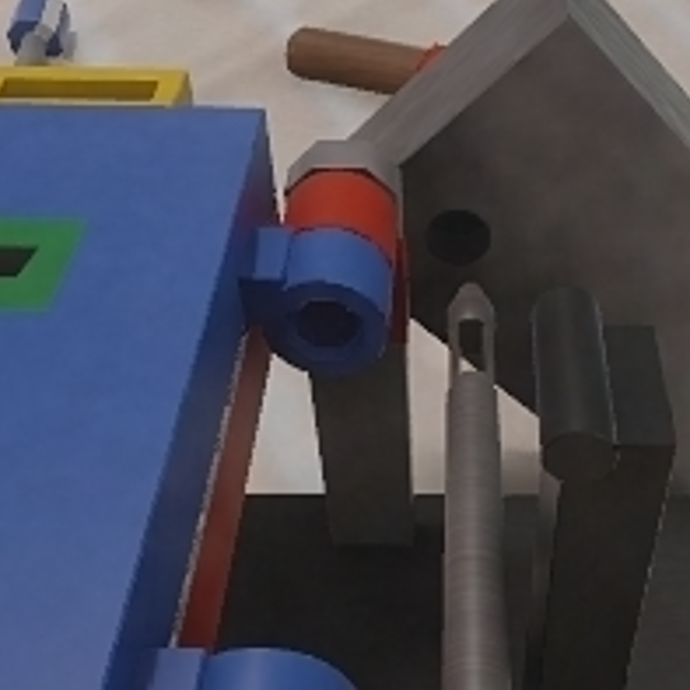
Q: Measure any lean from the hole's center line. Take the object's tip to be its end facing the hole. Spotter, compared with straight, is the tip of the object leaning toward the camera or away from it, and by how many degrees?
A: Away from the camera, 2°
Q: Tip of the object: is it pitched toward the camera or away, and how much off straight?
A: Away, 2°
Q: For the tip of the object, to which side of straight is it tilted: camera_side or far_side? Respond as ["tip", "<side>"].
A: ["tip", "far_side"]
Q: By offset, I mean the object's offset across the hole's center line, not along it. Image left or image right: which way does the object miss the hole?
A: Image right
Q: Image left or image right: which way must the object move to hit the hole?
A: Image left
